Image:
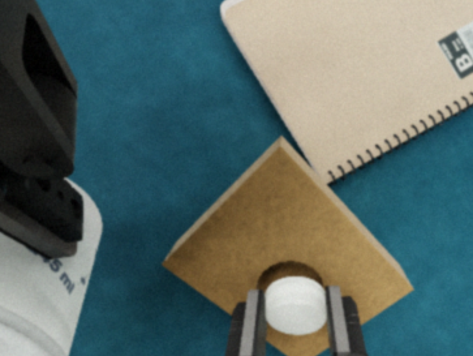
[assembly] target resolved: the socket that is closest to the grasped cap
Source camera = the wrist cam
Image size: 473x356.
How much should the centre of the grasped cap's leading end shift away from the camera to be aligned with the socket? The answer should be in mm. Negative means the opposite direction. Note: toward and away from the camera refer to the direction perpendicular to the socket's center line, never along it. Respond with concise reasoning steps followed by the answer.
Leading end at (295, 295), socket at (290, 290)
Gap along the axis ≈ 5.4 mm
Pushed straight in, it lands at (295, 289)
Its miss has a component of 1.1 px toward the camera
Scale that way ≈ 1.54 px/mm
Offset = 1.1 / 1.54 = 0.7 mm
Answer: +0.7

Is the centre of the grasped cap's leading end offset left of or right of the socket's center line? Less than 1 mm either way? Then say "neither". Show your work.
Leading end at (295, 295), socket at (290, 290)
Gap along the axis ≈ 5.4 mm
Pushed straight in, it lands at (295, 289)
Its miss has a component of 5.0 px right
Scale that way ≈ 1.88 px/mm
Offset = 5.0 / 1.88 = 2.7 mm
Answer: Right

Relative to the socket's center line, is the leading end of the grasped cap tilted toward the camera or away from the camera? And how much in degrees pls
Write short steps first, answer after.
If it were straight, the grasped cap would be seen about 37° from end-on
It's seen about 52° from end-on
Its back end leans 52 - 37 = 15° away from the camera, so its leading end points toward the camera
Answer: Toward, 15°

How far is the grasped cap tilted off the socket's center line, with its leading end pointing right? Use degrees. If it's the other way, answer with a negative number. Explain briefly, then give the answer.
Leading end at (295, 295)
10 mm back along its center line: (295, 311)
If it were straight, that would be at (295, 307)
The difference has a component of 0.2 px left
At about 2.03 px/mm, that's 0.2 / 2.03 = 0.1 mm
Its back end leans asin(0.1 / 10) = 1° that way, so its leading end points right
Answer: +1
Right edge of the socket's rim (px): (323, 289)
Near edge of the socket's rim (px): (289, 261)
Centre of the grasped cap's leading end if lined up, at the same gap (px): (290, 296)
